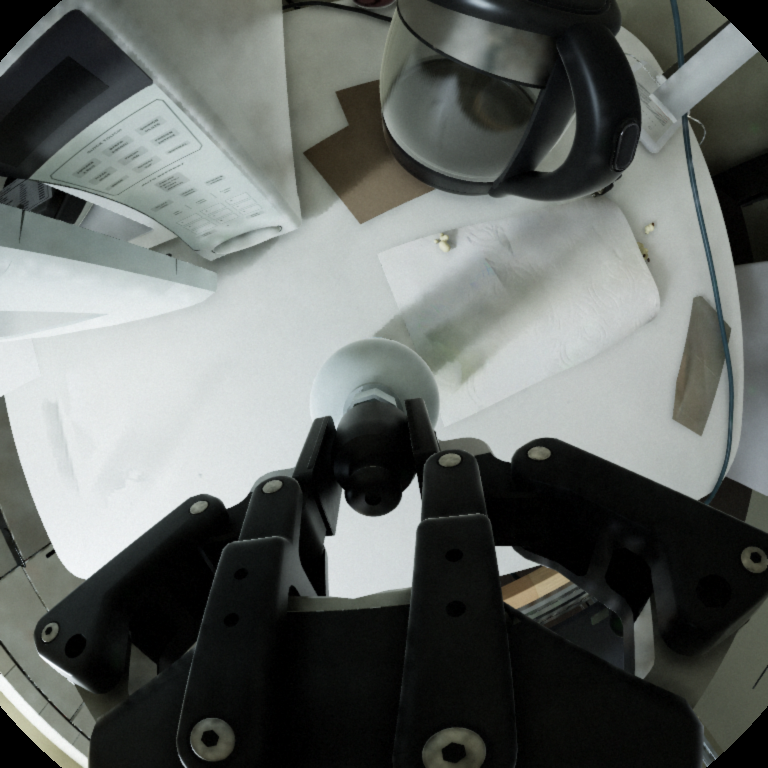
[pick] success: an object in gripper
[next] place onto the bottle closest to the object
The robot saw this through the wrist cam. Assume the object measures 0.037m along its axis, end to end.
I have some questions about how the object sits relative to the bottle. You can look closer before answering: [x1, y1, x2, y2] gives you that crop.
[290, 380, 440, 530]
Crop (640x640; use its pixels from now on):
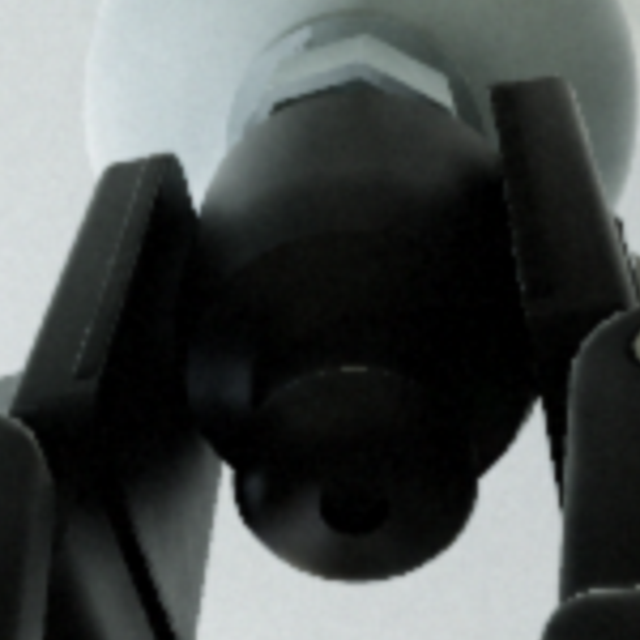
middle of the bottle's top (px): [348, 188]
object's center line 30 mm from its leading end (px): [356, 446]
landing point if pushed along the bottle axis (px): [365, 219]

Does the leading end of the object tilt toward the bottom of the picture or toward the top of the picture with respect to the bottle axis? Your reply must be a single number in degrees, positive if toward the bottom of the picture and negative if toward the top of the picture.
-11

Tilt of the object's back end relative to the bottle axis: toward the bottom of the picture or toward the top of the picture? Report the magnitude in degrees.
down, 11 degrees

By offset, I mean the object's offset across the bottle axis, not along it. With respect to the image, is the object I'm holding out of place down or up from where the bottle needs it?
down

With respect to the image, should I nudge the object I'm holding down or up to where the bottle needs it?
up
